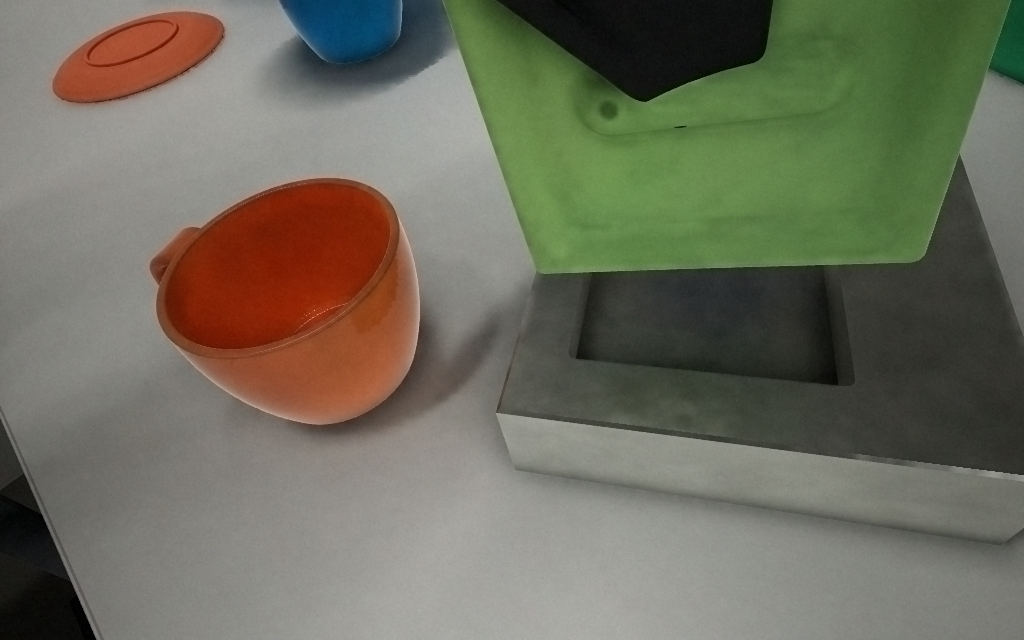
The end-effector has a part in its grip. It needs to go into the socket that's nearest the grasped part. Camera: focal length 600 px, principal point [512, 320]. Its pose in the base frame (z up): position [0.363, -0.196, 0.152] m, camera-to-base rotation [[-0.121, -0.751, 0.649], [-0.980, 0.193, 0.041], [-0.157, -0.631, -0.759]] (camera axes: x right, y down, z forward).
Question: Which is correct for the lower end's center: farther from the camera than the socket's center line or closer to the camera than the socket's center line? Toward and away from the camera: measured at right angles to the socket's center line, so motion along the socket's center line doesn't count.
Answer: closer
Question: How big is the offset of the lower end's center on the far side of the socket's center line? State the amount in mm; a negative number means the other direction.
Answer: -8.9
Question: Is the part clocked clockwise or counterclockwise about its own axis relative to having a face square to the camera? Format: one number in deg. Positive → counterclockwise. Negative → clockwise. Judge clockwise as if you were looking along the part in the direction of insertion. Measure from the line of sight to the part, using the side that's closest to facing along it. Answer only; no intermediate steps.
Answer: -2
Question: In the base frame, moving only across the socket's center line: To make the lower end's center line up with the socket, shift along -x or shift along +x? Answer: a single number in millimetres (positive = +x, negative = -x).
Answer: 7.5
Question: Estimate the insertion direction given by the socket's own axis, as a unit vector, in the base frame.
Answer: [0.00, 0.00, -1.00]
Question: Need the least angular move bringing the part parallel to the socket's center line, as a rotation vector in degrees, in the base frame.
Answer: [7, -1, 0]
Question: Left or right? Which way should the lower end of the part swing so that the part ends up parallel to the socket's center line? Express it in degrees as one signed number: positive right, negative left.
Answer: -7
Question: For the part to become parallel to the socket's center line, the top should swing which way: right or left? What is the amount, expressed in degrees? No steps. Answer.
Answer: right, 7°
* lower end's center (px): [710, 160]
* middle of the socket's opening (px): [706, 272]
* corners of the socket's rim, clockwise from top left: [601, 191], [830, 197], [855, 387], [564, 357]
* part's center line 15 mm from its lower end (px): [708, 81]
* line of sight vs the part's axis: 53°
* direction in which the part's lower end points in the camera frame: [0.27, 0.62, 0.74]
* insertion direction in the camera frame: [0.16, 0.63, 0.76]
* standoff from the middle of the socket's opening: 37.4 mm
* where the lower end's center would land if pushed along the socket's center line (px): [694, 300]
